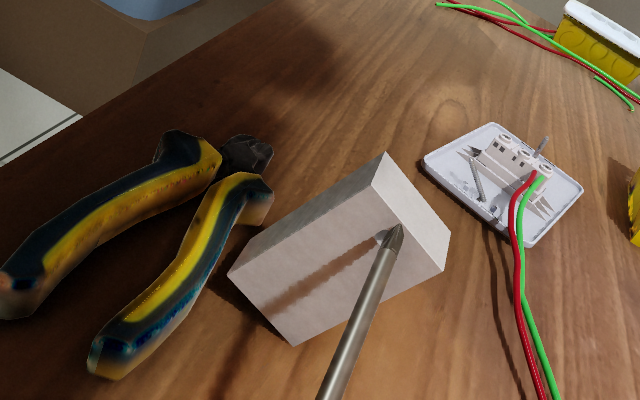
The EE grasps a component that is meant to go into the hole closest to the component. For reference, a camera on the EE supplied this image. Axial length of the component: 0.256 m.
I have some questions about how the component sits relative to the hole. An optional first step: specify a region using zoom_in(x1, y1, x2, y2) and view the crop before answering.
zoom_in(340, 170, 480, 310)
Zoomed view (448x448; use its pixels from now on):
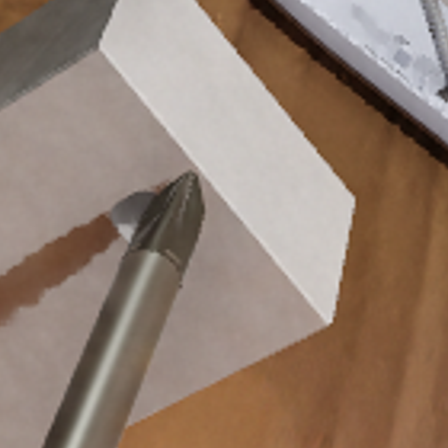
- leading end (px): [191, 173]
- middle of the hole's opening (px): [144, 219]
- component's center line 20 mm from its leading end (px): [134, 311]
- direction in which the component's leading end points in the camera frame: [0.35, -0.59, 0.73]
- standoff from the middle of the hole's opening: 1.0 mm
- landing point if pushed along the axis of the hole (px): [193, 168]

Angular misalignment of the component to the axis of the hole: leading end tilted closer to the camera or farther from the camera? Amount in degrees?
10° closer

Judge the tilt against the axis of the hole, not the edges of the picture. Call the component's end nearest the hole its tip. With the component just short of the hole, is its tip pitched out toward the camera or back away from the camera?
Out toward the camera

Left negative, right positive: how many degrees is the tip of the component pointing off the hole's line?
3°

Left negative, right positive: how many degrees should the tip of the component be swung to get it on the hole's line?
-3°

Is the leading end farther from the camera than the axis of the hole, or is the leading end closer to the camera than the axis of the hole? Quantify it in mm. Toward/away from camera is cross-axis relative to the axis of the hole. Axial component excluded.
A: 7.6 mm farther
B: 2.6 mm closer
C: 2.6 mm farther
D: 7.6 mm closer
D

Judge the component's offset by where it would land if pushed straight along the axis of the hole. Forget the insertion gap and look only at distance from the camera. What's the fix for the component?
Move it away from the camera.
